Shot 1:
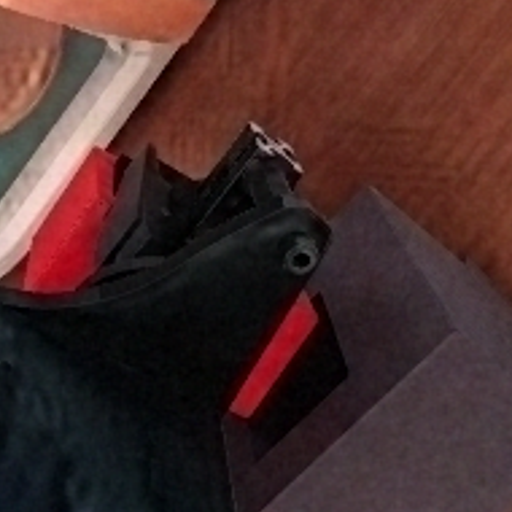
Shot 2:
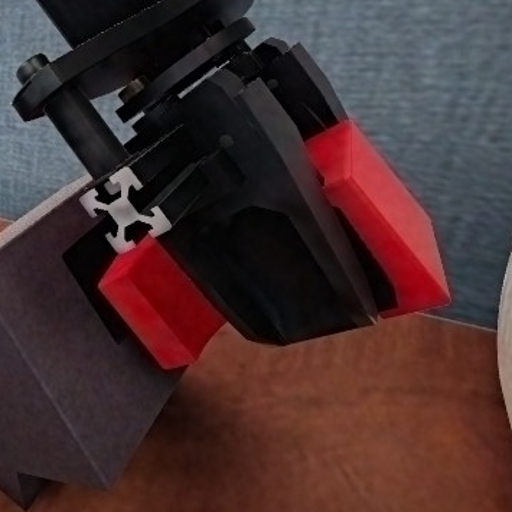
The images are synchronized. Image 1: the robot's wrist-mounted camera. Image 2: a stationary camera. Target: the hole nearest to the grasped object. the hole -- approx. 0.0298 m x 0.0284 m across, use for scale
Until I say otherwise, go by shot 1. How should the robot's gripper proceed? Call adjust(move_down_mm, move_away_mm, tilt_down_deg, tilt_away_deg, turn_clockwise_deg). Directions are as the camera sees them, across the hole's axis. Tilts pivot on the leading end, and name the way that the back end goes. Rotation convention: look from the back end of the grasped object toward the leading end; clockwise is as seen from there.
adjust(4.4, -7.0, -8, 0, 6)

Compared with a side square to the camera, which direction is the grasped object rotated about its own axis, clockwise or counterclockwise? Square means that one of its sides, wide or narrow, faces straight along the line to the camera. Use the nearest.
Clockwise
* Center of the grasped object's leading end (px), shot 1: (269, 331)
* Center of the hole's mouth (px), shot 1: (289, 371)
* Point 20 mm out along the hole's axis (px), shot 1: (226, 323)
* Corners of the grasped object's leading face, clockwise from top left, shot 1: (286, 254), (321, 319), (248, 420), (225, 341)
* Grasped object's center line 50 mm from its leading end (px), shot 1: (96, 237)
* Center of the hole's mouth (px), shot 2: (118, 271)
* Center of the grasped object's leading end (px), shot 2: (147, 294)
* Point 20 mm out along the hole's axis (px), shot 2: (174, 254)
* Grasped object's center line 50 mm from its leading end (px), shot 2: (340, 220)
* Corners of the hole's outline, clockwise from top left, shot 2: (60, 255), (117, 206), (168, 285), (118, 346)
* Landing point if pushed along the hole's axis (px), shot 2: (132, 297)
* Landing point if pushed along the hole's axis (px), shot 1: (286, 344)

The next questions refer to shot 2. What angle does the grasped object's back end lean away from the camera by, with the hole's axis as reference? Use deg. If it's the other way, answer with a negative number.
5
